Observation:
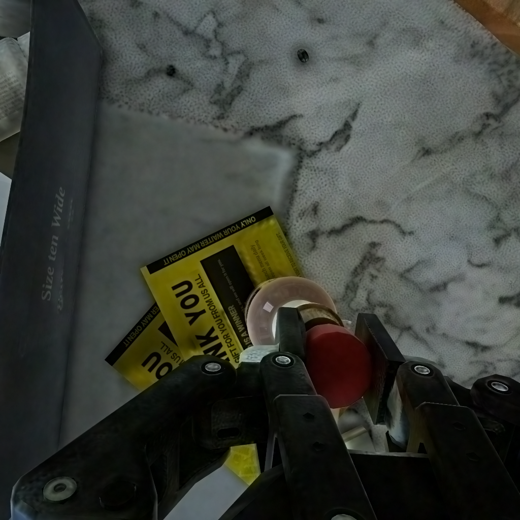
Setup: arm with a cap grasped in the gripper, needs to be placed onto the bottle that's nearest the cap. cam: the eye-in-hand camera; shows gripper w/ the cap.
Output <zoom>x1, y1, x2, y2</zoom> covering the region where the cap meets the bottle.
<zoom>270, 320, 400, 450</zoom>
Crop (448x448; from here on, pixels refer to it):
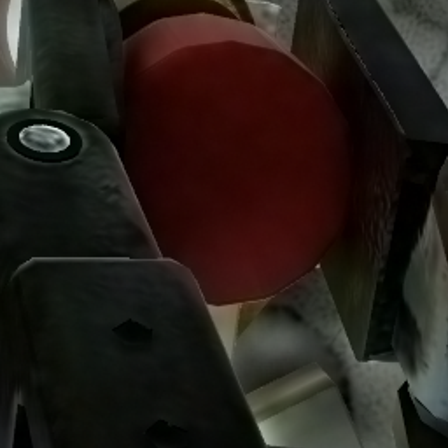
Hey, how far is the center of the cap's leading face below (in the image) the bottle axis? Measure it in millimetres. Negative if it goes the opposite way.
+4.4
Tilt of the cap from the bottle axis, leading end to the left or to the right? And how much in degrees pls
right, 1°
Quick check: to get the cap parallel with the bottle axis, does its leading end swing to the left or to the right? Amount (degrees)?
left, 1°
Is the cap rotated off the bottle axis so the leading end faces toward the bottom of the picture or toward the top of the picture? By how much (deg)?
up, 6°
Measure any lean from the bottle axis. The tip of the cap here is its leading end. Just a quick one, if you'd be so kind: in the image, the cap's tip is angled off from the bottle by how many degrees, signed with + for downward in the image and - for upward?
-6°
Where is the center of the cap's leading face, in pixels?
[196, 131]
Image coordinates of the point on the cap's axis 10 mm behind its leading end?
[215, 161]
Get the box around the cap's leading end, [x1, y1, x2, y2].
[78, 12, 314, 250]
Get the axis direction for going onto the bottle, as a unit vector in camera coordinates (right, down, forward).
[-0.05, 0.05, 1.00]
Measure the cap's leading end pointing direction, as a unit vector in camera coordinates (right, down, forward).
[-0.03, -0.06, 1.00]
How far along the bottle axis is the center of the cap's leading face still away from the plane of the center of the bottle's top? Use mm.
Can't tell exactly from nearly end-on: probably 0 to 17 mm. A look from the side would help.
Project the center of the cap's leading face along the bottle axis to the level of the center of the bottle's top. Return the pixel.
[186, 123]
